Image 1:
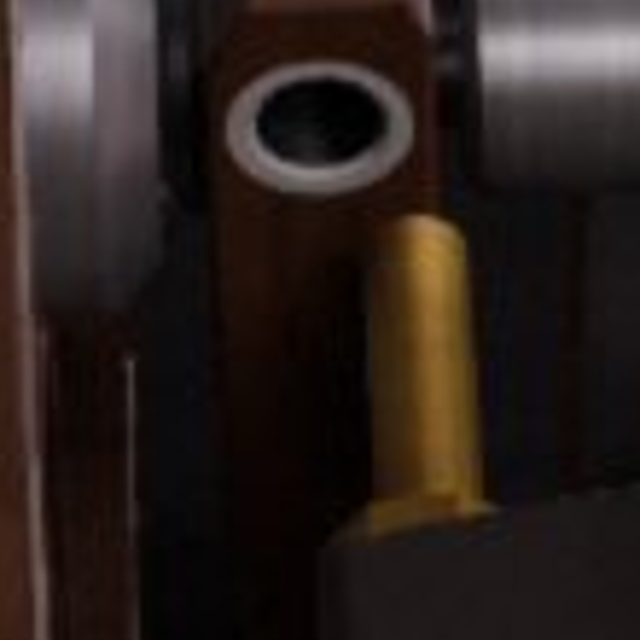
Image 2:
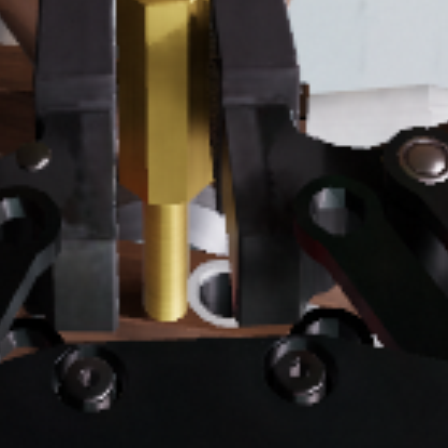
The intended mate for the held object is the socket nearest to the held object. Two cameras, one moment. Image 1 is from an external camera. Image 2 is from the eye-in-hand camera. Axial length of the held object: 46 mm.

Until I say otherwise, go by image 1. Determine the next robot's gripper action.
Move the held object 4.3 mm left and 6.5 mm toward the camera. Then slide it straight in.
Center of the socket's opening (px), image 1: [319, 127]
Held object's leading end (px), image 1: [413, 237]
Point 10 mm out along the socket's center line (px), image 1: [325, 280]
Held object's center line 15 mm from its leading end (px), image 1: [427, 475]
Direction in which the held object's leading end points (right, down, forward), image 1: [0.08, -0.74, 0.67]
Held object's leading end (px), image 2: [166, 308]
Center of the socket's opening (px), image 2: [226, 293]
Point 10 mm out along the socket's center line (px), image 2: [228, 225]
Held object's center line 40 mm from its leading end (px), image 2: [164, 17]
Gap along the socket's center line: 1.6 mm
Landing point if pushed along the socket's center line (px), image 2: [165, 319]
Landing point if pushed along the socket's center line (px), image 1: [412, 213]
